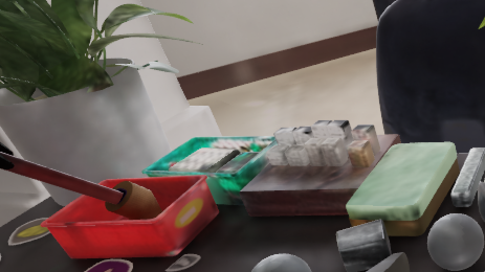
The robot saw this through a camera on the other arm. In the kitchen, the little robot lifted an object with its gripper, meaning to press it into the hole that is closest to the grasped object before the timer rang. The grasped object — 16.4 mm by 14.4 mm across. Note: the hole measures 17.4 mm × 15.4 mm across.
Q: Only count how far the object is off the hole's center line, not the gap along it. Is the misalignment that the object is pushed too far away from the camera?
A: No
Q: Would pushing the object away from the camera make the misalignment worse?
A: No
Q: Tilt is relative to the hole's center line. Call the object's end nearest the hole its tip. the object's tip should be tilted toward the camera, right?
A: no
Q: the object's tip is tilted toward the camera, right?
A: yes
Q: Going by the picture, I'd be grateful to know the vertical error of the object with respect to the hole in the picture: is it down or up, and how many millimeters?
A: Down, 2.5 mm
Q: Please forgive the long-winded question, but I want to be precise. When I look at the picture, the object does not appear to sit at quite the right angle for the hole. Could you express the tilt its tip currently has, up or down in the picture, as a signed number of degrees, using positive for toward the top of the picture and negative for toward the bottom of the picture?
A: +3°
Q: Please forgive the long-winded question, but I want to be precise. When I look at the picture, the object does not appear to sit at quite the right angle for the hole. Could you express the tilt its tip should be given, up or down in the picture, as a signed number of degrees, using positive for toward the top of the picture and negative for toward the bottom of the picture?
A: -3°
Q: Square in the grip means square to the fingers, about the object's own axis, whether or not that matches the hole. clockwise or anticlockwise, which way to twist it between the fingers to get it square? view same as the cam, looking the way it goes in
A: clockwise
